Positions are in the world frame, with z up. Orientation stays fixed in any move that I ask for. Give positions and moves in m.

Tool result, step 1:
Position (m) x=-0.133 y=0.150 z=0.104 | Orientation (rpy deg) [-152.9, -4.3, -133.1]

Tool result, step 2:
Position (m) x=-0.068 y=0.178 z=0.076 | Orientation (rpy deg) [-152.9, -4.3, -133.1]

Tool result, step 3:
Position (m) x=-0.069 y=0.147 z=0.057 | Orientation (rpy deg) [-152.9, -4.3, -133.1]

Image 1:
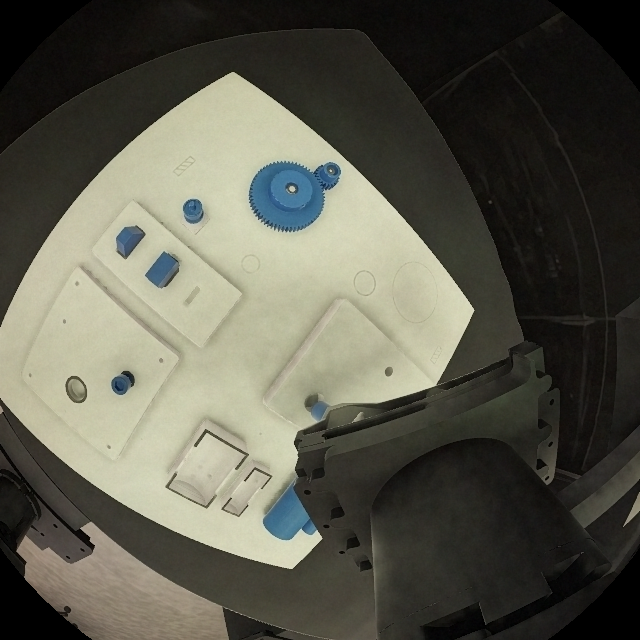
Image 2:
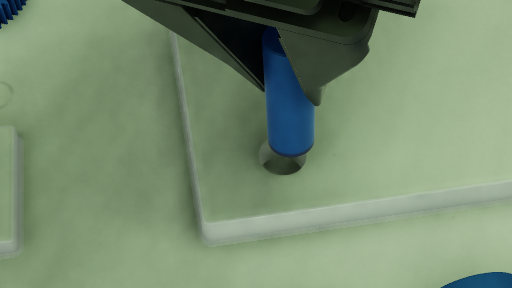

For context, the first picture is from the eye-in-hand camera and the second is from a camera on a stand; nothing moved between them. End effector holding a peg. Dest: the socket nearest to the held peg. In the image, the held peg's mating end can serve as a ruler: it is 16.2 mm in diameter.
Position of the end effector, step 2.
x=-0.068 y=0.178 z=0.076
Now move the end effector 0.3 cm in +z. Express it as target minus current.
x=0.000 y=0.000 z=0.003
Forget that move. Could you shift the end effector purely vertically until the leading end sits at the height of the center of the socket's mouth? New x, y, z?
x=-0.069 y=0.147 z=0.045
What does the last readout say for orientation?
[-152.9, -4.3, -133.1]
